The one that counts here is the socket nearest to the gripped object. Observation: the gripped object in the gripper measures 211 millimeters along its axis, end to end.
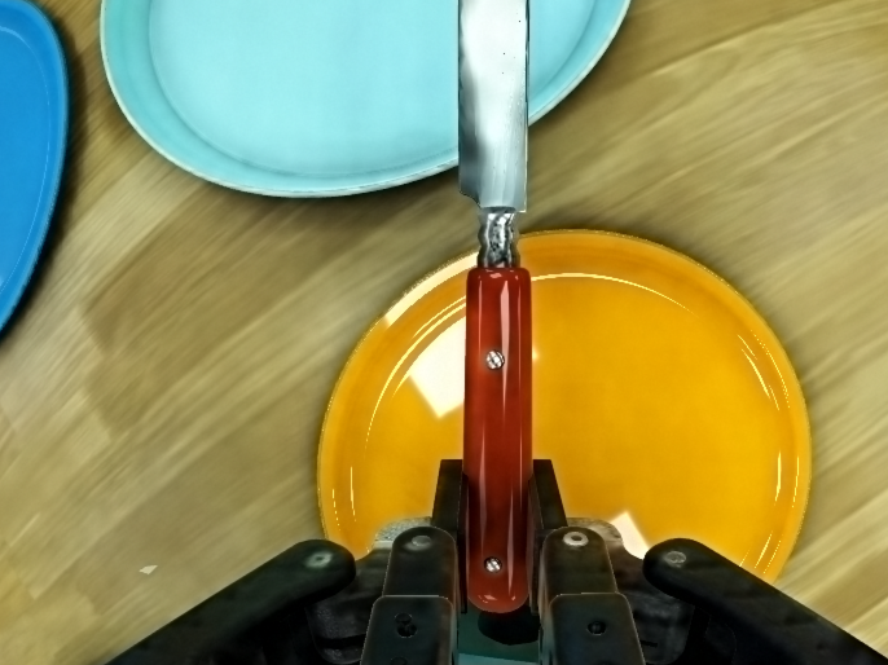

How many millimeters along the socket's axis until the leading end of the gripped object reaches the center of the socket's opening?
6.0 mm

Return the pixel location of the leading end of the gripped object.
(497, 608)

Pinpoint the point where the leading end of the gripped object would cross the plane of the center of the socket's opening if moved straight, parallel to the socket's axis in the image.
(497, 622)

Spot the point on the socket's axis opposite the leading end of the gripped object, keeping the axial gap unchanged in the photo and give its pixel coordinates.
(512, 608)

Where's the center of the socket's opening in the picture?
(512, 622)

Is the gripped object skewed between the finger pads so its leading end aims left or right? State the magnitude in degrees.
right, 1°

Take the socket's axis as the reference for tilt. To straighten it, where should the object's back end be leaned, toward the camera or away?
It should be leaned toward the camera.

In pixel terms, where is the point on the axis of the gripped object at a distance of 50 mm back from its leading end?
(497, 426)
